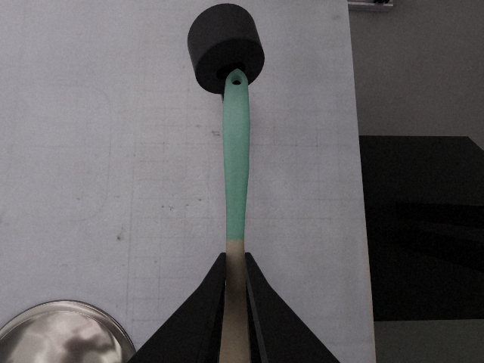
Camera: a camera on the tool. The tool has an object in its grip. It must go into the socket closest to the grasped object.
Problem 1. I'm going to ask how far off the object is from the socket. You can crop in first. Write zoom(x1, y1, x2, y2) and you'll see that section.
zoom(170, 30, 290, 150)
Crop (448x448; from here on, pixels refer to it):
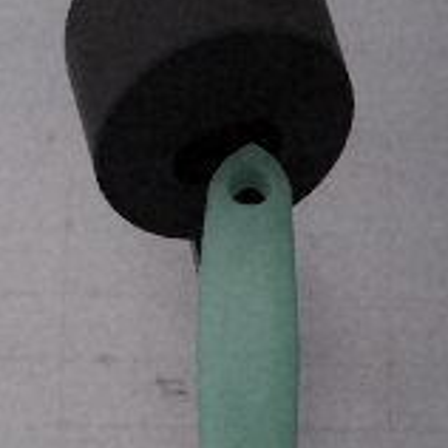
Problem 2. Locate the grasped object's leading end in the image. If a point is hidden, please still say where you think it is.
[251, 155]
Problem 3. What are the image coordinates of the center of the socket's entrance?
[227, 155]
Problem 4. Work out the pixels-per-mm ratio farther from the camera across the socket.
4.0
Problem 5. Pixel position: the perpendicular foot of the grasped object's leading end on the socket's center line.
[229, 163]
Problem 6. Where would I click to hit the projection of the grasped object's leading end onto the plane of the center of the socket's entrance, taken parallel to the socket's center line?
[249, 147]
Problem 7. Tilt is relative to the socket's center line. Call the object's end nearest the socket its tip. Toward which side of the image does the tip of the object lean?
Right
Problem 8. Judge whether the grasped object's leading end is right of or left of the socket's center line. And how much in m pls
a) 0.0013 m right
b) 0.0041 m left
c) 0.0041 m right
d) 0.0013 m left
c
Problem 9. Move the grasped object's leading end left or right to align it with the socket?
Left
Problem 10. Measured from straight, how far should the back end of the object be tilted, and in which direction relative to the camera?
3°, away from the camera
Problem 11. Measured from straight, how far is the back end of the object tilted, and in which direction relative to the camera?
3°, toward the camera
